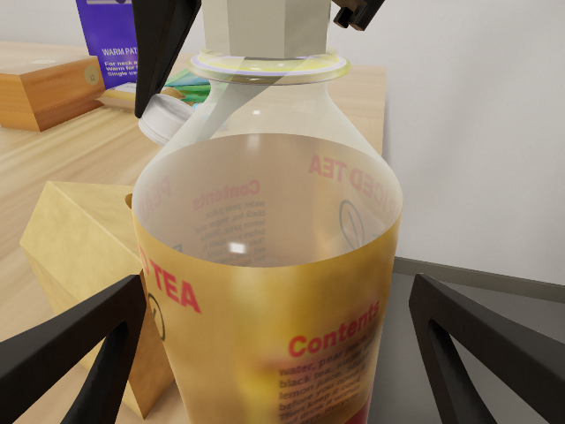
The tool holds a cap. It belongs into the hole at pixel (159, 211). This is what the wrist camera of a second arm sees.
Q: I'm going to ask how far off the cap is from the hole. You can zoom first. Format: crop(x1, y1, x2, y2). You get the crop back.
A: crop(70, 80, 250, 260)
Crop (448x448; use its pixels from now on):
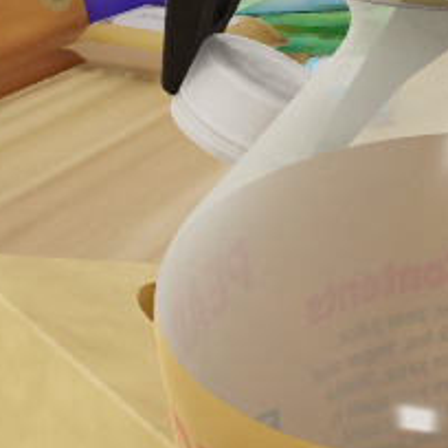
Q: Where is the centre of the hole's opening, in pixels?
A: (222, 327)
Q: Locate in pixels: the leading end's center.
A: (242, 138)
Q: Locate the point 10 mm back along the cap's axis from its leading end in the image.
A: (262, 97)
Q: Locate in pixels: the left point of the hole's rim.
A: (139, 289)
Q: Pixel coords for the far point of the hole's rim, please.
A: (233, 301)
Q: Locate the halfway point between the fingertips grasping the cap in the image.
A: (248, 128)
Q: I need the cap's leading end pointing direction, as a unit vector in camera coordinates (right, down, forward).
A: [-0.54, 0.74, 0.41]
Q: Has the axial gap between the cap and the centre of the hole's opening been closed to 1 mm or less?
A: no
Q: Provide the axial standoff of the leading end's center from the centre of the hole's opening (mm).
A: 32
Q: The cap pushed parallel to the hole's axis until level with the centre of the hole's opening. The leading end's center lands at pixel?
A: (176, 266)
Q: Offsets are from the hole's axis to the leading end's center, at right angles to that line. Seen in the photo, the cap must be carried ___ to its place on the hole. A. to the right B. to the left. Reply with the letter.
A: A
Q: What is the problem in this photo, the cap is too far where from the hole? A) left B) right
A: A
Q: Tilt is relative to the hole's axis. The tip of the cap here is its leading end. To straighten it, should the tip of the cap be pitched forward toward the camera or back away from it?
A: The tip should be pitched forward toward the camera.
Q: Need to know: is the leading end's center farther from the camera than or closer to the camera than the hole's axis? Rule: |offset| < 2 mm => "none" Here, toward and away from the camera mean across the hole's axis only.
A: farther
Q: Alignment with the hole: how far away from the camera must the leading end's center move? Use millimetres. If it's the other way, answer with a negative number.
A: -21
